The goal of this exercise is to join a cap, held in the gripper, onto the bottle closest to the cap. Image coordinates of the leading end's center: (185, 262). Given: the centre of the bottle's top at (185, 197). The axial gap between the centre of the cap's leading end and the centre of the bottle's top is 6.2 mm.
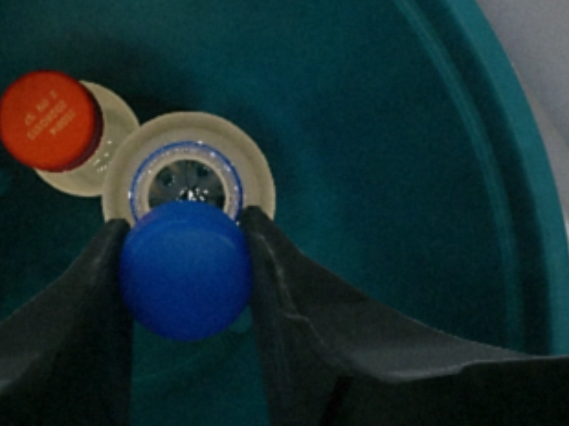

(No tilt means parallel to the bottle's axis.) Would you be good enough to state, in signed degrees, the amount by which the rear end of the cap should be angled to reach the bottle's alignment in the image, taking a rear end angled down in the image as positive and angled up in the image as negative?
-13°

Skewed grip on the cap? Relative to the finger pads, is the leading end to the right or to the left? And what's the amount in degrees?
1° left

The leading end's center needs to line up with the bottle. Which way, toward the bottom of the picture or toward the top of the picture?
Up

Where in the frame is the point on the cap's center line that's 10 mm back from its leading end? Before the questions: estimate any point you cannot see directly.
(186, 277)

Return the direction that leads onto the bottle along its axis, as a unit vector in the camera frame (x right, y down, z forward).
[0.00, -0.04, 1.00]

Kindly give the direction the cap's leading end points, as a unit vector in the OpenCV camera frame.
[-0.04, -0.27, 0.96]

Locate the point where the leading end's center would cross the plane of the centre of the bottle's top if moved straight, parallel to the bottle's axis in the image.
(186, 259)
